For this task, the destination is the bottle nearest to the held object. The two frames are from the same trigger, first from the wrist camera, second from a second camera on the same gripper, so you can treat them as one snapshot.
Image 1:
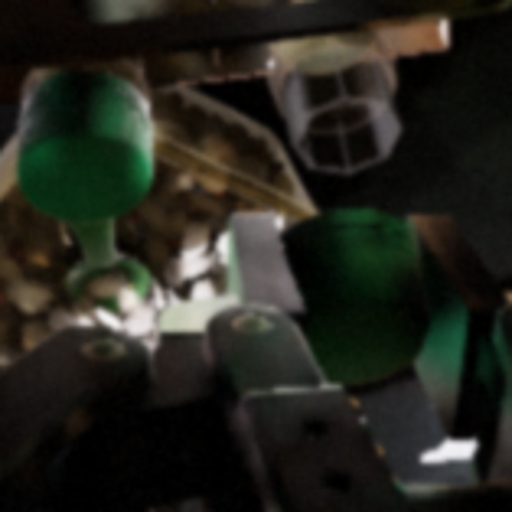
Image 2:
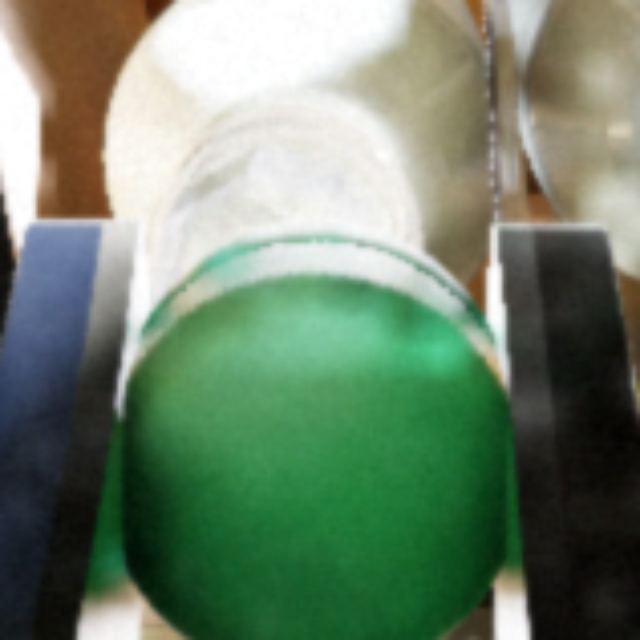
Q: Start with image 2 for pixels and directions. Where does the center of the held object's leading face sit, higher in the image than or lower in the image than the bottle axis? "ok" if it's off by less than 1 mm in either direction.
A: ok
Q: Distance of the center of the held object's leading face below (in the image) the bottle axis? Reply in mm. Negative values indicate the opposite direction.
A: 0
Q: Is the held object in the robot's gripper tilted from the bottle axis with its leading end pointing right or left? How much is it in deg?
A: 2 deg left
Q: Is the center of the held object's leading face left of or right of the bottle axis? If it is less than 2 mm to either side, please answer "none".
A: Right
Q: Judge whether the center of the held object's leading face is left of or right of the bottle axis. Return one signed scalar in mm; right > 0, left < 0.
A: 5
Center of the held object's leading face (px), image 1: [342, 256]
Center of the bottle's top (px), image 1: [346, 136]
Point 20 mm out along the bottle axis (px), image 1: [364, 219]
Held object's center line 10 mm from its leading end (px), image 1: [349, 306]
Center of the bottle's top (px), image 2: [270, 293]
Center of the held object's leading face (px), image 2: [318, 400]
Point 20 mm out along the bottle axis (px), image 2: [251, 360]
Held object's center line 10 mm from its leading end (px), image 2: [315, 446]
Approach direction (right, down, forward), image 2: [0.02, -0.16, 0.99]
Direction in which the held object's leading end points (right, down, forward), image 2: [0.00, -0.15, 0.99]
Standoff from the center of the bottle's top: 28 mm
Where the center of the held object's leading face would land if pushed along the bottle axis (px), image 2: [333, 298]
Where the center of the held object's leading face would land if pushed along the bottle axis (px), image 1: [318, 135]
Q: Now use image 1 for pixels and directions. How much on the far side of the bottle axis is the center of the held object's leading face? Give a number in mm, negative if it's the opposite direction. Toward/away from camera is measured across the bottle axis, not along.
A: -2
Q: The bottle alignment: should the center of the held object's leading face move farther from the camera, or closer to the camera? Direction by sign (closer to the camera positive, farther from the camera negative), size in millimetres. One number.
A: -2
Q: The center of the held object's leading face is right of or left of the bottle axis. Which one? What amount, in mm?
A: 5 mm left
